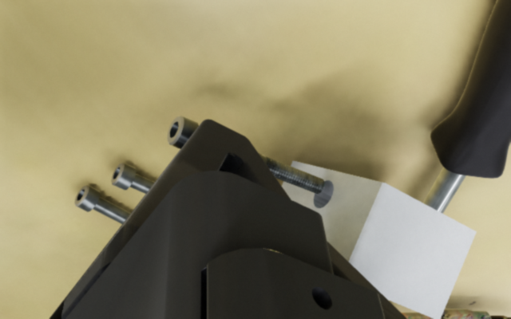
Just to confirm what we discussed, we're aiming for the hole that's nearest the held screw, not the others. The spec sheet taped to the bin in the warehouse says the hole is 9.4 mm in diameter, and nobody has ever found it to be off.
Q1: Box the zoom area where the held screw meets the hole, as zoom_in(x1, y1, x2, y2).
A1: zoom_in(250, 140, 350, 240)
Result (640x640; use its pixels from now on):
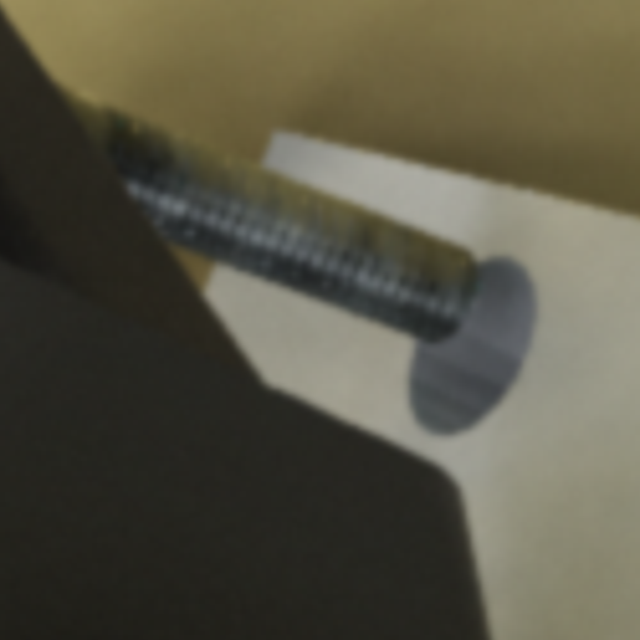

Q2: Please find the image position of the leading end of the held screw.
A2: (451, 296)

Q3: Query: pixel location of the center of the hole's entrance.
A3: (471, 346)

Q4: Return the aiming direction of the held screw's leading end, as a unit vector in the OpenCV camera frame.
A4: [0.80, 0.31, 0.51]

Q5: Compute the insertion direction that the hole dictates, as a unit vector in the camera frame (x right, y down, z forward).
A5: [0.81, 0.40, 0.43]

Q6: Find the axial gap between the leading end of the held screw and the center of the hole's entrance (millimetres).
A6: 1.3

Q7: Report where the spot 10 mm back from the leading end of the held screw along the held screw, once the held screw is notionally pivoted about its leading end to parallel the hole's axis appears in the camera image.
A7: (289, 216)

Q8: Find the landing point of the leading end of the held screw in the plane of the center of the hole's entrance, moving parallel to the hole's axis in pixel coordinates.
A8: (471, 306)

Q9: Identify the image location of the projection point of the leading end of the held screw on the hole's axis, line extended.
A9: (451, 336)

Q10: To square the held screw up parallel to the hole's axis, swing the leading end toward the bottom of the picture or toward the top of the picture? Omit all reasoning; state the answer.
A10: down

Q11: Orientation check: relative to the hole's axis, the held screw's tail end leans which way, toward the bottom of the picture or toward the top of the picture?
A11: down

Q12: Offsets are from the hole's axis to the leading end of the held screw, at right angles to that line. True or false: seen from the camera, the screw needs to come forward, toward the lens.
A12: True

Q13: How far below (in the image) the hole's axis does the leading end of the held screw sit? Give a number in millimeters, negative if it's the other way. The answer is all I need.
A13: -1.7

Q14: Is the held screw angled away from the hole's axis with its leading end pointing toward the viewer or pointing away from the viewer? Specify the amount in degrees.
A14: 5° away

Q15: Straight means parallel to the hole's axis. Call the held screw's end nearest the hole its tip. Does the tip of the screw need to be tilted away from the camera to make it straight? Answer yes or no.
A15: no

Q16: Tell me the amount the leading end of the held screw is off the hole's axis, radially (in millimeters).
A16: 2.3
